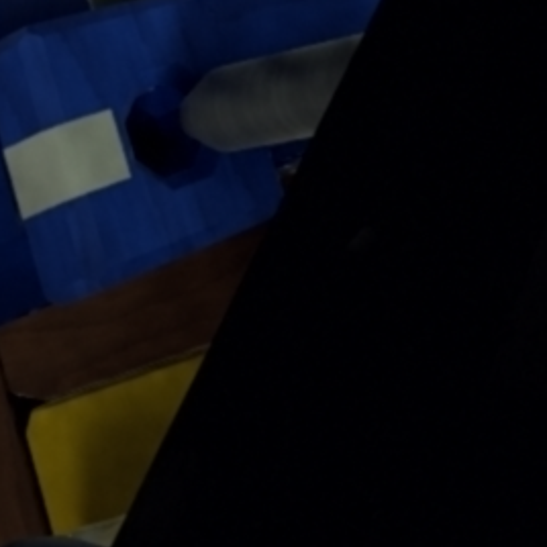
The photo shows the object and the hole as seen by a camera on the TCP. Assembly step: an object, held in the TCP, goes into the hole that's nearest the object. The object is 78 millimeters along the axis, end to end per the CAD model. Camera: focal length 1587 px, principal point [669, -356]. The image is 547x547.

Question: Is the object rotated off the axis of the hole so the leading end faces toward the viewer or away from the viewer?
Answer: away
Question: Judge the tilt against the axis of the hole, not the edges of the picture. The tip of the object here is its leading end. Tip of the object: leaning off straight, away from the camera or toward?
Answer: Away
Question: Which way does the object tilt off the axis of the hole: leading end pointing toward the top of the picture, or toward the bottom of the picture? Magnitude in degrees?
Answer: up, 7°
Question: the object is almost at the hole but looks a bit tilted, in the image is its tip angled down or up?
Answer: its tip is angled up.
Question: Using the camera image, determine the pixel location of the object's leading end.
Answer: [193, 115]
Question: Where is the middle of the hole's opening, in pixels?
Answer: [174, 124]
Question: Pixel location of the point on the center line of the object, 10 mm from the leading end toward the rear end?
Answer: [279, 97]
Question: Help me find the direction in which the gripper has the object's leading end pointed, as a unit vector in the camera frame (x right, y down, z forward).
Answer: [-0.78, 0.29, 0.56]
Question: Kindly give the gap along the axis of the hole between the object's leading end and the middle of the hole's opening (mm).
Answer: 1.9 mm
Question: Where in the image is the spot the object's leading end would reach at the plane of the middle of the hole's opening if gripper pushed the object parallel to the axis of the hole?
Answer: [176, 123]
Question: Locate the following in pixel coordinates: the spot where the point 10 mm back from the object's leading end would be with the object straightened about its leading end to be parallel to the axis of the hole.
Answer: [282, 76]
